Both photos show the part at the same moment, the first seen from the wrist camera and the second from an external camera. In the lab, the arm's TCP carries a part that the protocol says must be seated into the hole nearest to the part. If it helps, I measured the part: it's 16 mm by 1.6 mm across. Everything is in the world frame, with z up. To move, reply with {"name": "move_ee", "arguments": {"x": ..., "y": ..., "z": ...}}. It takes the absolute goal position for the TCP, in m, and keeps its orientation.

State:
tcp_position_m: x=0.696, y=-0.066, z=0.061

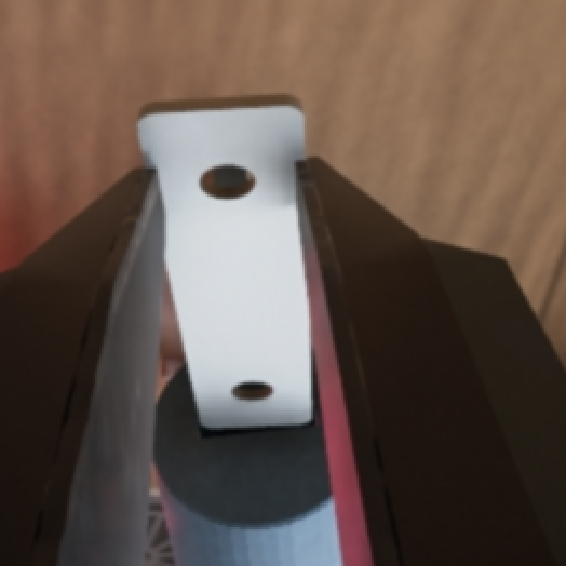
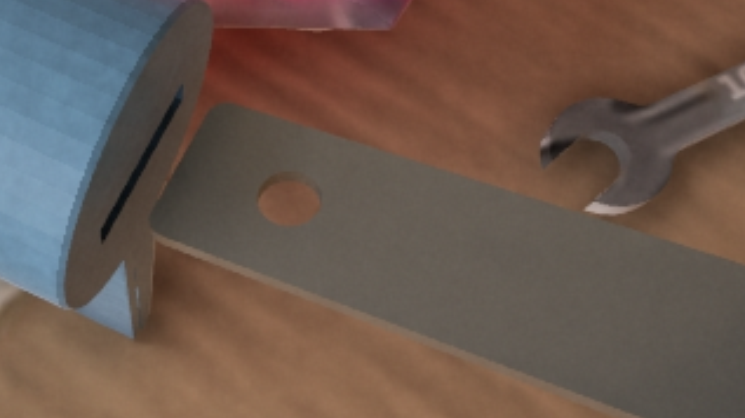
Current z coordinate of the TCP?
0.061
